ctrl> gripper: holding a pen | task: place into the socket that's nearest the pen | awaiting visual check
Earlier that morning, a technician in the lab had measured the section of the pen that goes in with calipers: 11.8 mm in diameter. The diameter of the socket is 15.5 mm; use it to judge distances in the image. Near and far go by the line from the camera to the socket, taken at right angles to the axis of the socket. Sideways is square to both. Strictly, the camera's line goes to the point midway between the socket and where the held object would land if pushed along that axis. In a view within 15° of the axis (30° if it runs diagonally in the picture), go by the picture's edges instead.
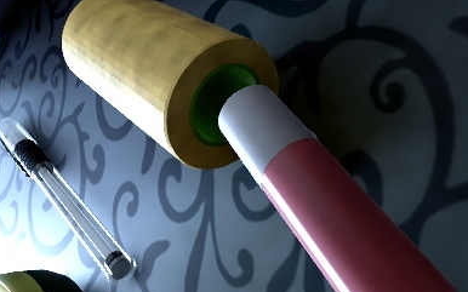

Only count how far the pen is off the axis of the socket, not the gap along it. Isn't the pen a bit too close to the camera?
Yes

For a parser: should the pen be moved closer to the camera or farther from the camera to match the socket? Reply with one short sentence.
It should be moved farther from the camera.

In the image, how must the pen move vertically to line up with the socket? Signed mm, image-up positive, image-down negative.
-1.1 mm

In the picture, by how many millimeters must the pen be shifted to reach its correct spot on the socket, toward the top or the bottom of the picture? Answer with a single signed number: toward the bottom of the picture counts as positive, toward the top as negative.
+1.1 mm

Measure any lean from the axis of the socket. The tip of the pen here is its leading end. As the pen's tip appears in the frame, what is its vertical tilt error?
Tip tilted up
